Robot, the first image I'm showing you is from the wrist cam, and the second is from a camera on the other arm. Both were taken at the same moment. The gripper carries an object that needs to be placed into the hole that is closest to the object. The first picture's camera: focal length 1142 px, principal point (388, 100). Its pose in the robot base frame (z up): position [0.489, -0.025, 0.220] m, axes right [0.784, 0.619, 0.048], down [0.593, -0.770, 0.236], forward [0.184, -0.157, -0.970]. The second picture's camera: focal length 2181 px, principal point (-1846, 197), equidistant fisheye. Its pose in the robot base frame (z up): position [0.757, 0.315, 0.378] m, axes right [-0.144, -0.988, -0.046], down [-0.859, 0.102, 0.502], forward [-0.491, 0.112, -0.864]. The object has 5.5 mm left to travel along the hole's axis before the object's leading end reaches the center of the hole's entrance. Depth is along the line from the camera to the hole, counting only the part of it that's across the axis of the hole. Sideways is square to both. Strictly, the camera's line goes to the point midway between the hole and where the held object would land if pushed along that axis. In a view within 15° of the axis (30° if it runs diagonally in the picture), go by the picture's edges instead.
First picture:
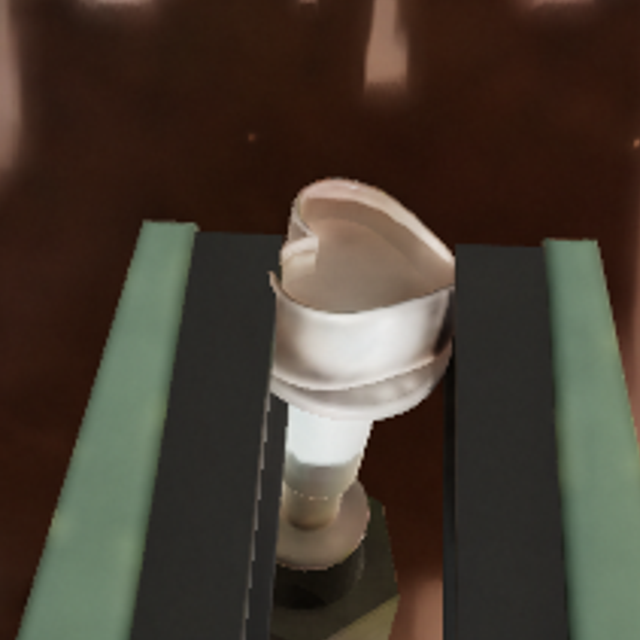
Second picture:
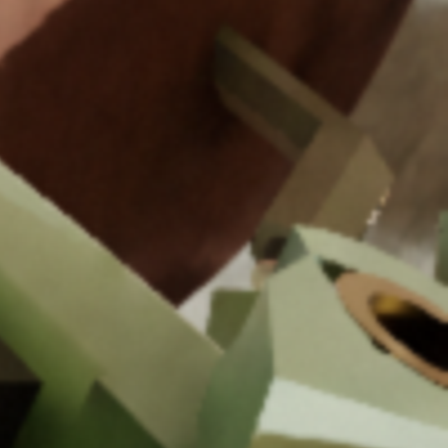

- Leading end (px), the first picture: (305, 515)
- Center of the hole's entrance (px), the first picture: (298, 548)
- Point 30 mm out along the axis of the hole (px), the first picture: (338, 352)
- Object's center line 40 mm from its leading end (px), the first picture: (359, 265)
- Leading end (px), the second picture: (279, 280)
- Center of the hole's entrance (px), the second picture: (290, 264)
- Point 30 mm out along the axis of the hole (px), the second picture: (227, 359)
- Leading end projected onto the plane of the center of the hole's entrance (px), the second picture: (290, 264)
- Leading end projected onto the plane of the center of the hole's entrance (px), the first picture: (298, 548)
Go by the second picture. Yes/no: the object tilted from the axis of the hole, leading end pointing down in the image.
No
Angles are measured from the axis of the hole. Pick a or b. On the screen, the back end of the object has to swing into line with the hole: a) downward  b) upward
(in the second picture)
b
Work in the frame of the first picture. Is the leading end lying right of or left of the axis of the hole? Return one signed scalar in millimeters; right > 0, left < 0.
0.1
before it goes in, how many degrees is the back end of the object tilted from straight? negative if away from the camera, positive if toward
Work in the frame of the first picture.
+7°
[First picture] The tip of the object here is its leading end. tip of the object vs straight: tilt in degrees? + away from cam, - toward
+7°
